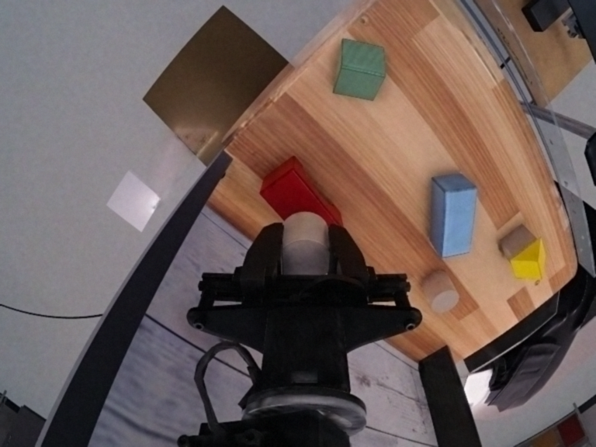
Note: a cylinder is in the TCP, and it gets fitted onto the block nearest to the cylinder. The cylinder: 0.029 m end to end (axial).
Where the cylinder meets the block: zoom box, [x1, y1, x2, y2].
[240, 100, 410, 270]
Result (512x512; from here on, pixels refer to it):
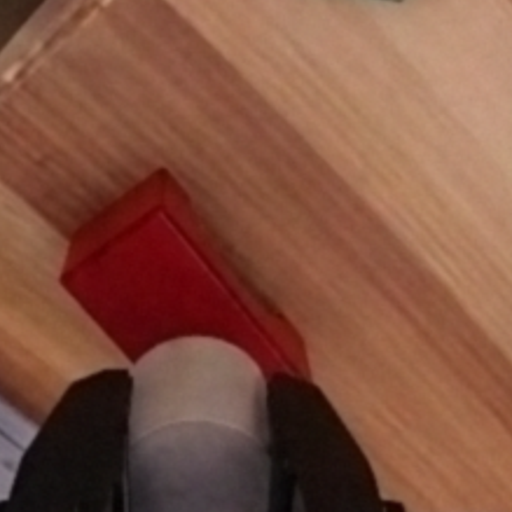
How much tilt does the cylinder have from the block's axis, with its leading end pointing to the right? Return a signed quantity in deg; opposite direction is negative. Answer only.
0
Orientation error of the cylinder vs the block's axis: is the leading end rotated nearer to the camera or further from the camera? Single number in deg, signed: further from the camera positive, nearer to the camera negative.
-1
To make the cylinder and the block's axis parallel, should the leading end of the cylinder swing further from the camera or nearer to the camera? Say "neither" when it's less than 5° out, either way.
neither
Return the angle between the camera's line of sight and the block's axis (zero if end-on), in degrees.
28
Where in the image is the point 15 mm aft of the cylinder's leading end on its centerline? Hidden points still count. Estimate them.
(195, 441)
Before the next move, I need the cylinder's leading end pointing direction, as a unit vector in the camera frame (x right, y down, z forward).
[0.02, -0.51, 0.86]
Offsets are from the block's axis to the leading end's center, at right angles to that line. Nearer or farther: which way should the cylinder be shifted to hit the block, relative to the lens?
Farther
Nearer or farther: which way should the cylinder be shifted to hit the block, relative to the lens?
Farther
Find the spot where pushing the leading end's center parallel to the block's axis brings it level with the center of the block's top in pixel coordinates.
(194, 333)
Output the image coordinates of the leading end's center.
(195, 397)
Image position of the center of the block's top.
(191, 342)
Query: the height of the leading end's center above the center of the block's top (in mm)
27.8
